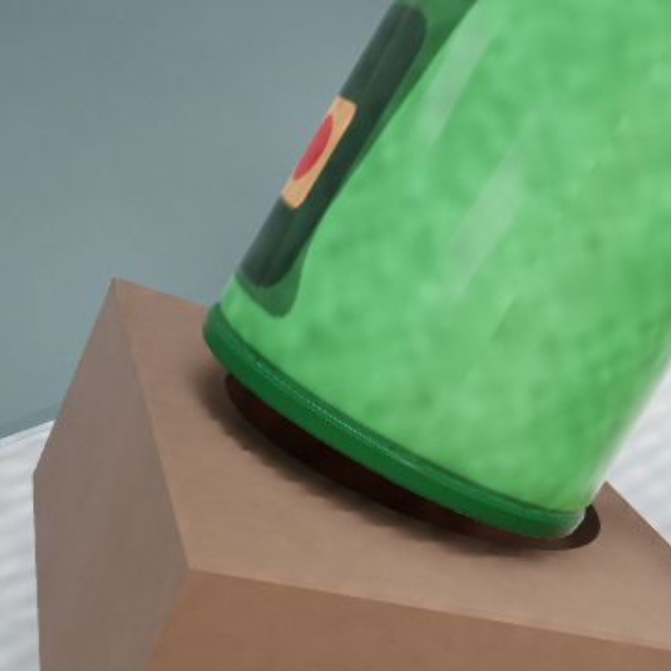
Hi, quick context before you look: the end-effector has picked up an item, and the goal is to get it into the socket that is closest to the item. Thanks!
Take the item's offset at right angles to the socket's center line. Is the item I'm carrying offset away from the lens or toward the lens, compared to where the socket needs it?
It's offset toward the lens.

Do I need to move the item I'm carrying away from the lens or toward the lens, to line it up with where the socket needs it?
I need to move it away from the lens.

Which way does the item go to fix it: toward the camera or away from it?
Away from the camera, 14.1 mm.

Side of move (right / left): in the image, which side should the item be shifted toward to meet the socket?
Right

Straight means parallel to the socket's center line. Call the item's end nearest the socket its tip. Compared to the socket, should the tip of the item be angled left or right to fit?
Right.

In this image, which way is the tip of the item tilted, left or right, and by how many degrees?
Left, 6 degrees

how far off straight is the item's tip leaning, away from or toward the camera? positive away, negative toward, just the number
-5°
